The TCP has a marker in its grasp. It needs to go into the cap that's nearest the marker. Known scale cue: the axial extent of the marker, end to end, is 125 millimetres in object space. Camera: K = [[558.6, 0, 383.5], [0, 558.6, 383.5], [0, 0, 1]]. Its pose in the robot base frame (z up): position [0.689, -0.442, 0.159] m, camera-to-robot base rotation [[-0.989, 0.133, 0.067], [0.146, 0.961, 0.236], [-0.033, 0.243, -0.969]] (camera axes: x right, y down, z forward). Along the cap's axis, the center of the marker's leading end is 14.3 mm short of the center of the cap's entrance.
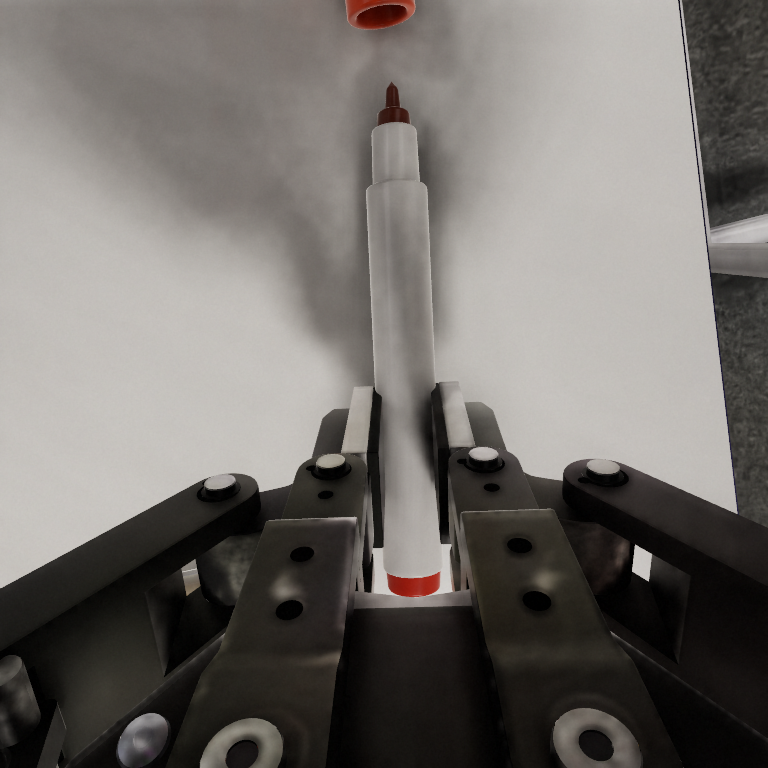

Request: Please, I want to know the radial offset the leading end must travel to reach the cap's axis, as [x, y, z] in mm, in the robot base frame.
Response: [0.4, 0.0, -0.5]
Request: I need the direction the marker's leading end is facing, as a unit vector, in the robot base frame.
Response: [-0.09, -0.97, -0.21]
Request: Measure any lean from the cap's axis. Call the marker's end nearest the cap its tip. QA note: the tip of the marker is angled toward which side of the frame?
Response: Right
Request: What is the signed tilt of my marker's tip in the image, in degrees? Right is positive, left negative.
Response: 5°
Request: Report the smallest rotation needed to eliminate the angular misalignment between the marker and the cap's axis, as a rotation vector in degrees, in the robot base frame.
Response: [-13, 0, 5]
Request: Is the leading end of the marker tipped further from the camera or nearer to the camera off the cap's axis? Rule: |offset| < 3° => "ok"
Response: Further
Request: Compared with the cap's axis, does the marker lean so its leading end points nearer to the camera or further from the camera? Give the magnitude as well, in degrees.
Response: 13° further
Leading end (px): (391, 81)
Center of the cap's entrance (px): (381, 16)
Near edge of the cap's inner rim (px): (380, 6)
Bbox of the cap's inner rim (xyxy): [357, 5, 406, 26]
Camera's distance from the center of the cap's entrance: 16.0 cm
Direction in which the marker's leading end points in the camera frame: [-0.05, -1.00, -0.03]
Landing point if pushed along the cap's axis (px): (383, 15)
